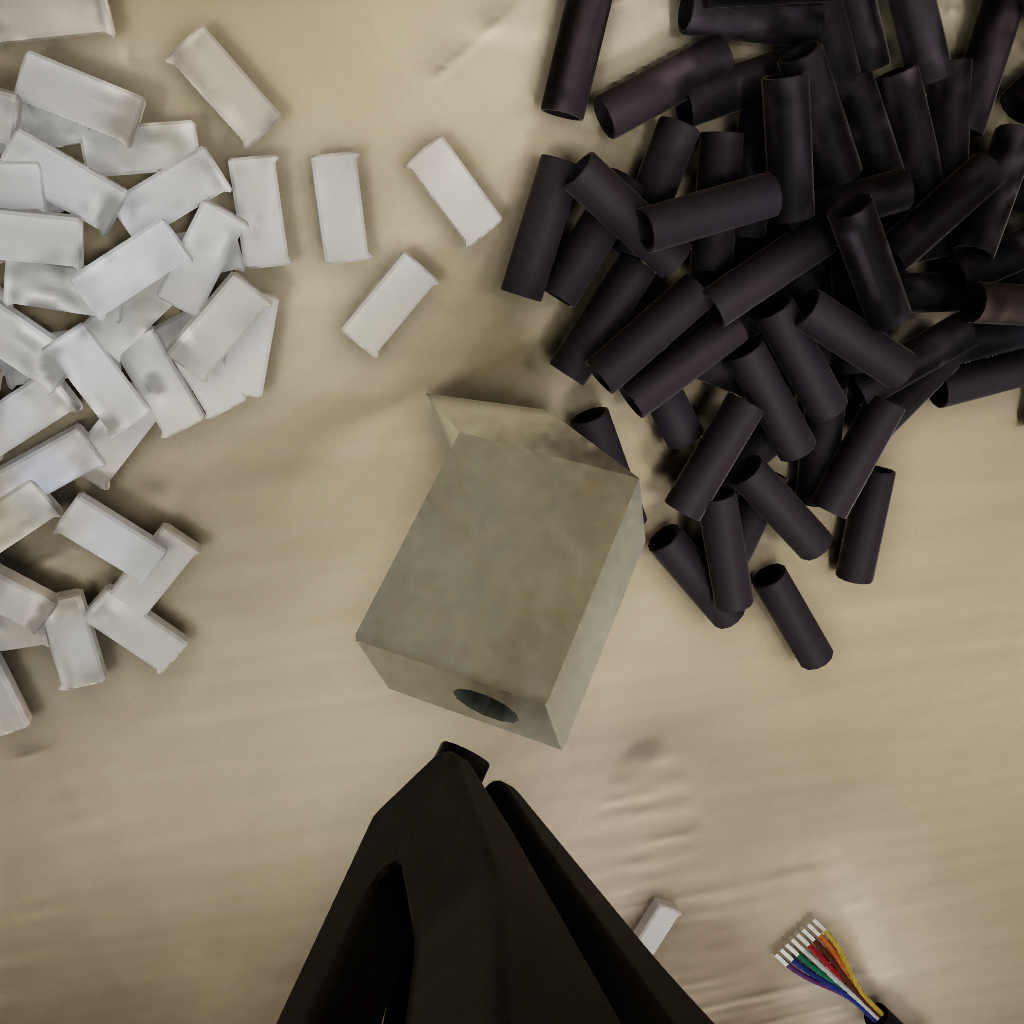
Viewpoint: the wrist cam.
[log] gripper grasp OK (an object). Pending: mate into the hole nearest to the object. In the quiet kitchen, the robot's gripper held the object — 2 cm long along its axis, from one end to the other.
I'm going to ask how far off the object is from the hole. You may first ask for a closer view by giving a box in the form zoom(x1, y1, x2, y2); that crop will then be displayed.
zoom(390, 660, 540, 810)
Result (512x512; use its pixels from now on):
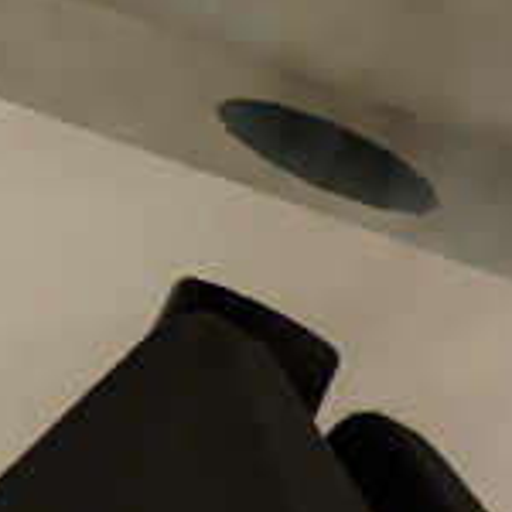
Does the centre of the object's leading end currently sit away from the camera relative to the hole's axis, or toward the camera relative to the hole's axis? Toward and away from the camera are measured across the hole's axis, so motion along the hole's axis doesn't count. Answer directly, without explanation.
Away
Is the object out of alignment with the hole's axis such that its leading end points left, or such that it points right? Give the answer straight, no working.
Right
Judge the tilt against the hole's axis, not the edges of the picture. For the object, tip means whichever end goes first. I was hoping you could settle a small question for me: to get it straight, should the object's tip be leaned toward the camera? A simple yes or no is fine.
No
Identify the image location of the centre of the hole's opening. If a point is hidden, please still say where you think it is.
[327, 156]
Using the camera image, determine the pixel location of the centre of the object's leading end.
[259, 317]
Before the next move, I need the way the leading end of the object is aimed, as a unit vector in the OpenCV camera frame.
[0.42, -0.83, 0.36]
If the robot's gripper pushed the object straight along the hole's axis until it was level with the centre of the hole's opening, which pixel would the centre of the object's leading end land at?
[315, 188]
